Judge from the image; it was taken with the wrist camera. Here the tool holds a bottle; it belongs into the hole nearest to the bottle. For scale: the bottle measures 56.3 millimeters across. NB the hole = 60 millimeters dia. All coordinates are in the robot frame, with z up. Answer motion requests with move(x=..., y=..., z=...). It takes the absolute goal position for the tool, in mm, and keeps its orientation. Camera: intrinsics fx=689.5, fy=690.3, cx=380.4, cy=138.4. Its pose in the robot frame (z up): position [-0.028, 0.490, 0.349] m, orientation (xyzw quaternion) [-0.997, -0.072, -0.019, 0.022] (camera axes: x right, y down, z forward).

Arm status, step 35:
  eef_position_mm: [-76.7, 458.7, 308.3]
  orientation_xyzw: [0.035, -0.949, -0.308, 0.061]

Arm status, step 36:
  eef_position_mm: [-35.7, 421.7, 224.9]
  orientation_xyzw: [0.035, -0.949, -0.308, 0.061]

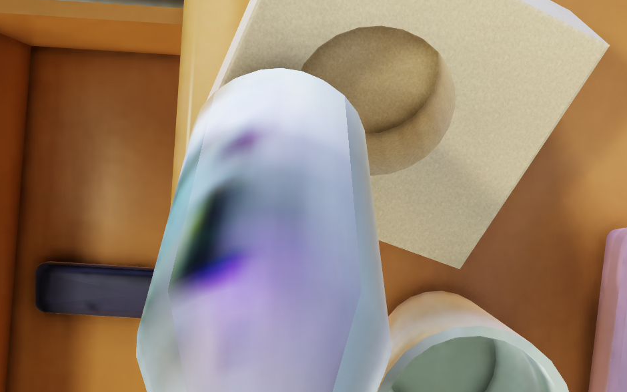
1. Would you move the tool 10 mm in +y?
move(x=-35.7, y=431.7, z=224.9)

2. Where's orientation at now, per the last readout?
[0.035, -0.949, -0.308, 0.061]

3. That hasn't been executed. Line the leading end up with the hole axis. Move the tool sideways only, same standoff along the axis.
move(x=-2.8, y=428.5, z=223.5)
